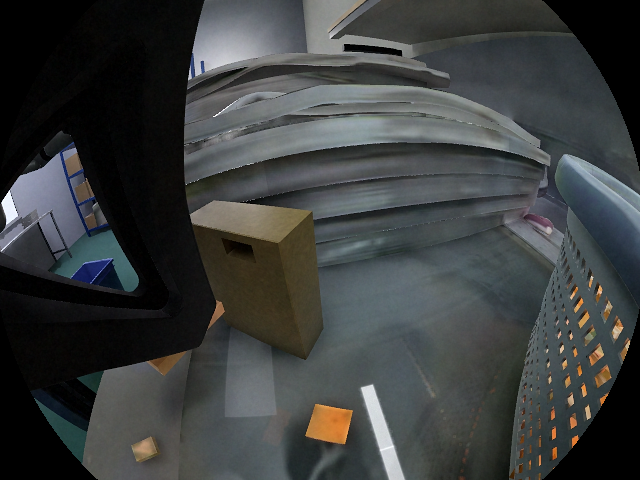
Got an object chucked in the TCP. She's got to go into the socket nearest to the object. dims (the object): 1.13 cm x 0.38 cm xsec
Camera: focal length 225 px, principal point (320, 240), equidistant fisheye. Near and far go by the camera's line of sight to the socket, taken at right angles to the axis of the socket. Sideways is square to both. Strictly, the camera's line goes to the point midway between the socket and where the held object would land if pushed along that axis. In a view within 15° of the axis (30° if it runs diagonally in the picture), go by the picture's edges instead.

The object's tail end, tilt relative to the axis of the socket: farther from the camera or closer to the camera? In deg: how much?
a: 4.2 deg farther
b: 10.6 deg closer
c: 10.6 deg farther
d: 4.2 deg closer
b
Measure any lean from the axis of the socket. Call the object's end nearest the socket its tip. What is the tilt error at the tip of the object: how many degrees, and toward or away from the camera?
10.6° away from the camera
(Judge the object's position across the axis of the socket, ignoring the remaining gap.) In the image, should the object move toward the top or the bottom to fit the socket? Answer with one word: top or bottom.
top
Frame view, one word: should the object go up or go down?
up
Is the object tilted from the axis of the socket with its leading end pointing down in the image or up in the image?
down
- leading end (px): (210, 302)
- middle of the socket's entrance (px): (238, 250)
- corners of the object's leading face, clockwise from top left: (196, 293), (221, 302), (224, 311), (200, 302)
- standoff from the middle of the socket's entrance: 20 mm
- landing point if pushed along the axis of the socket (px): (247, 266)
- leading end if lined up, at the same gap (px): (198, 285)
